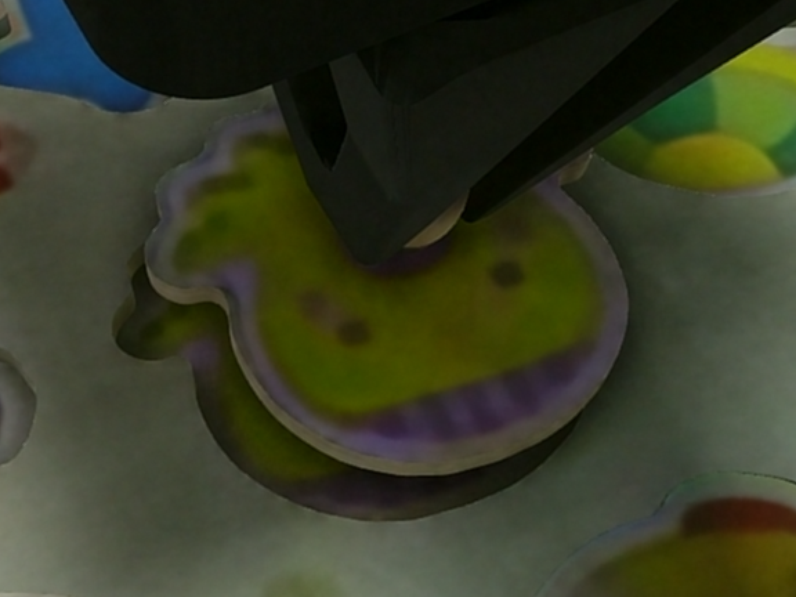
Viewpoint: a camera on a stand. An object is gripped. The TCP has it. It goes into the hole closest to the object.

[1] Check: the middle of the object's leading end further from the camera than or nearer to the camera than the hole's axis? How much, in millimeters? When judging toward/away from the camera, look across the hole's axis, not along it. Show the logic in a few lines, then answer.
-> Leading end at (395, 249), hole at (360, 301)
Gap along the axis ≈ 6.0 mm
Pushed straight in, it lands at (393, 279)
Its miss has a component of 22.8 px further from the camera
Scale that way ≈ 6.21 px/mm
Offset = 22.8 / 6.21 = 3.7 mm
So: further, 3.7 mm
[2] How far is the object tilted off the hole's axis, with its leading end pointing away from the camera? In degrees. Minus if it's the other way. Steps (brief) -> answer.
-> Leading end at (395, 249)
10 mm back along its center line: (403, 199)
If it were straight, that would be at (399, 193)
The difference has a component of 5.6 px nearer to the camera
At about 6.39 px/mm, that's 5.6 / 6.39 = 0.9 mm
Its upper end leans asin(0.9 / 10) = 5° that way, so its leading end points further from the camera
So: 5
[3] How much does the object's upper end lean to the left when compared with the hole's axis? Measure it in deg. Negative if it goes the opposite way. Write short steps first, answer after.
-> Leading end at (395, 249)
10 mm back along its center line: (403, 199)
If it were straight, that would be at (399, 193)
The difference has a component of 4.4 px to the right
At about 8.64 px/mm, that's 4.4 / 8.64 = 0.5 mm
Its upper end leans asin(0.5 / 10) = 3° that way, so its leading end points to the left
So: -3
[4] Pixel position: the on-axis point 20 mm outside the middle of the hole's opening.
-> (364, 191)
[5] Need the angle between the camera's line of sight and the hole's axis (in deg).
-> 38°
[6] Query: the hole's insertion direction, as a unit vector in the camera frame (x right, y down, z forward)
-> [0.04, 0.56, 0.83]
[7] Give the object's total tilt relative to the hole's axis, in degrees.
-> 6°
